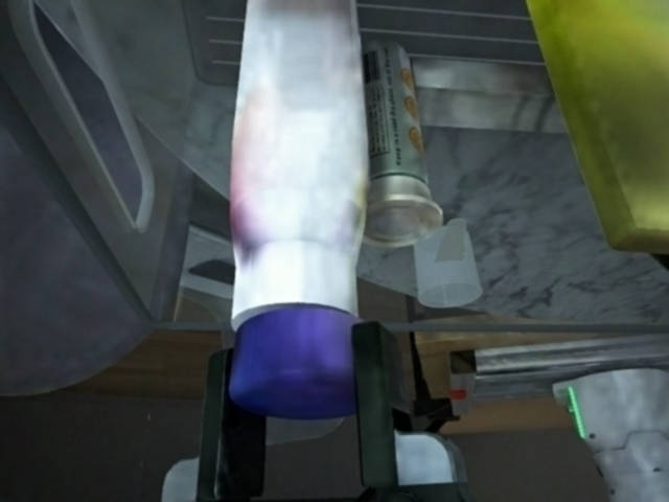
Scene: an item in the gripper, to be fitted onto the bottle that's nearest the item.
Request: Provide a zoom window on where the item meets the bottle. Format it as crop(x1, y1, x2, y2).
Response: crop(210, 220, 470, 480)
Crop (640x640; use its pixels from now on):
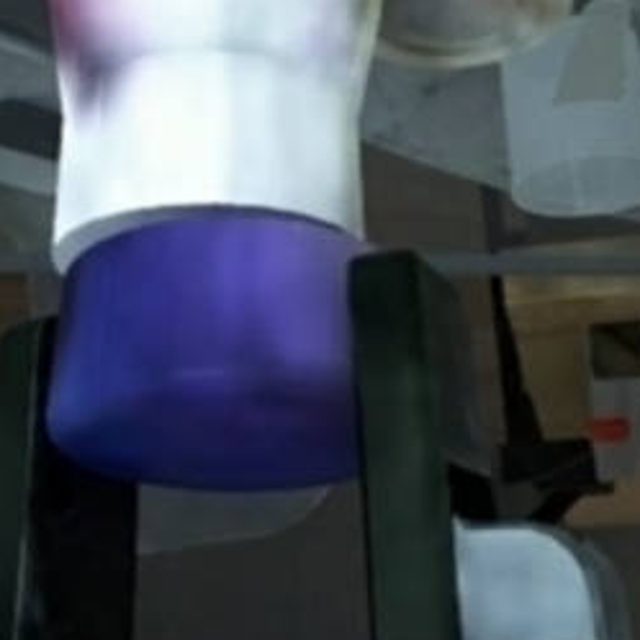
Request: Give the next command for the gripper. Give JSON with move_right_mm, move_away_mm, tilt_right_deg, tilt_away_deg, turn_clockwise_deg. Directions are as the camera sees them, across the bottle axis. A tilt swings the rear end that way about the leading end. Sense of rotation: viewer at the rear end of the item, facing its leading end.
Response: {"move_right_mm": -3.1, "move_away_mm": -0.5, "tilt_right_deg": 2, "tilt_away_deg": 5, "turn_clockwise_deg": 0}
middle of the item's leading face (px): (236, 290)
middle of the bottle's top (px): (210, 262)
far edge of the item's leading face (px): (234, 351)
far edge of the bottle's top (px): (211, 309)
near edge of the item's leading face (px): (239, 211)
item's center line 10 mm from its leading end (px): (233, 374)
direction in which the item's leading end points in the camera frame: [0.00, -0.83, 0.56]
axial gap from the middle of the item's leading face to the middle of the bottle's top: 3.2 mm
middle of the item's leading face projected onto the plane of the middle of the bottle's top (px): (236, 263)
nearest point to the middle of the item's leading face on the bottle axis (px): (209, 288)
